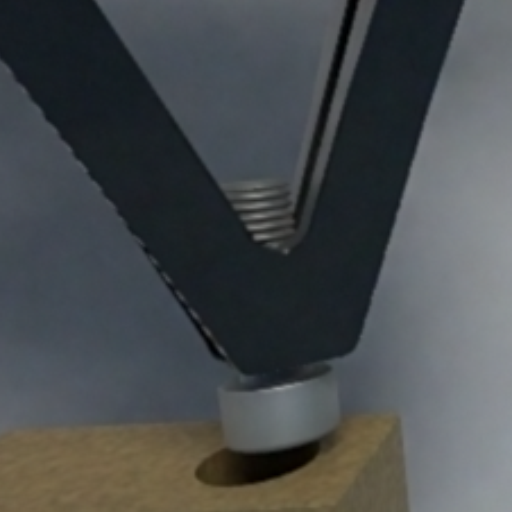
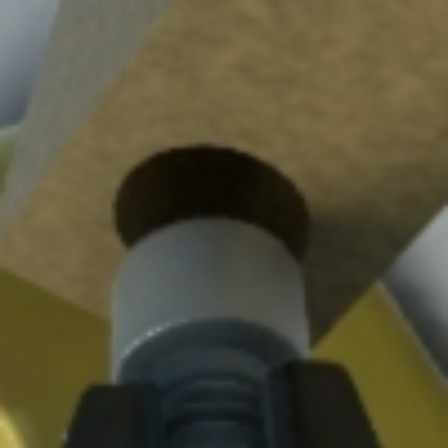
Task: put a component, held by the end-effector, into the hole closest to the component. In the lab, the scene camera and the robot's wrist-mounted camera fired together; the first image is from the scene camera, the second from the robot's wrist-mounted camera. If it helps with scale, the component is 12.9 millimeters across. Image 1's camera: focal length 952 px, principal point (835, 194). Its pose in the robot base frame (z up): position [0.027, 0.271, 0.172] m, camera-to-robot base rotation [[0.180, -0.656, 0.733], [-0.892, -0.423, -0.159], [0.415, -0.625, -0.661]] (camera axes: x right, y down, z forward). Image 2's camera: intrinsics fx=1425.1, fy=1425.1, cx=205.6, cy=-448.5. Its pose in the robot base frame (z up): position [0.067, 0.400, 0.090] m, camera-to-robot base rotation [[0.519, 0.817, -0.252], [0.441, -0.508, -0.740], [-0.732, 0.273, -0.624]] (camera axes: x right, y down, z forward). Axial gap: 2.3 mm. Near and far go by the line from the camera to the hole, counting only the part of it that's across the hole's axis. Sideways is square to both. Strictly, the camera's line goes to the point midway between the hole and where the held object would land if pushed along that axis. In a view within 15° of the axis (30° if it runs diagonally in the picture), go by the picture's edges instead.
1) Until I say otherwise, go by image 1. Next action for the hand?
Tilt the component's back end 8° towards the camera, pivoting on its leading end. Move the component 3.0 mm left. Then guide it straight in.
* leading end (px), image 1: (284, 436)
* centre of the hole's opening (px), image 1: (259, 459)
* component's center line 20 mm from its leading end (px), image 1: (265, 283)
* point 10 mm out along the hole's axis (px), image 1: (250, 385)
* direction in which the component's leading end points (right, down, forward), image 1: [0.07, 0.99, 0.09]
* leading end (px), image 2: (207, 281)
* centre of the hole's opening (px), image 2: (211, 221)
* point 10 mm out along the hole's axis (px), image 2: (195, 350)
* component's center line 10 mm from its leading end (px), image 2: (213, 419)
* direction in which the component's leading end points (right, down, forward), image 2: [-0.04, -0.39, 0.92]
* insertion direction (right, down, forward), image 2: [0.11, -0.38, 0.92]
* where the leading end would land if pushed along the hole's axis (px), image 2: (210, 253)
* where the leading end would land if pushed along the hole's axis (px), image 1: (286, 452)
